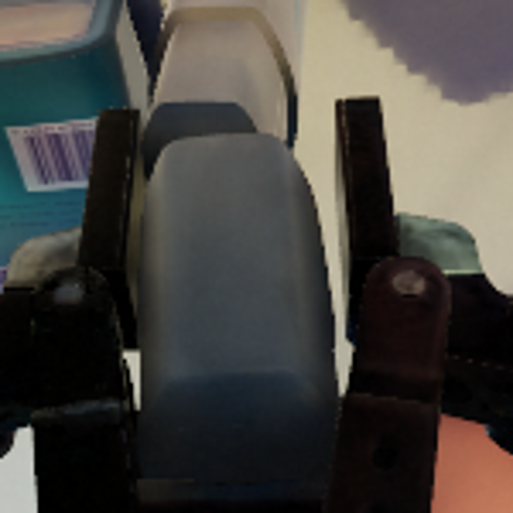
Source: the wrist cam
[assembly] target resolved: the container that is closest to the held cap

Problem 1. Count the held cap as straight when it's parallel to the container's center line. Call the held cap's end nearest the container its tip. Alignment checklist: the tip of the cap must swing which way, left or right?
right
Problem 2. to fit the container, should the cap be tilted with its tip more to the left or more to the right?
right
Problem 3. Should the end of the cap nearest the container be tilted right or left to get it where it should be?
right
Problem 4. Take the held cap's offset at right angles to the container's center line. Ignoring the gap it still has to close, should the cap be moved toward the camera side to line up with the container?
No
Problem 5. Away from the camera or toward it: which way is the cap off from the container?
toward
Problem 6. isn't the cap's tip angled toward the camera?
yes
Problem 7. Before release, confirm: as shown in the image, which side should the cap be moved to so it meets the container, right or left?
Left
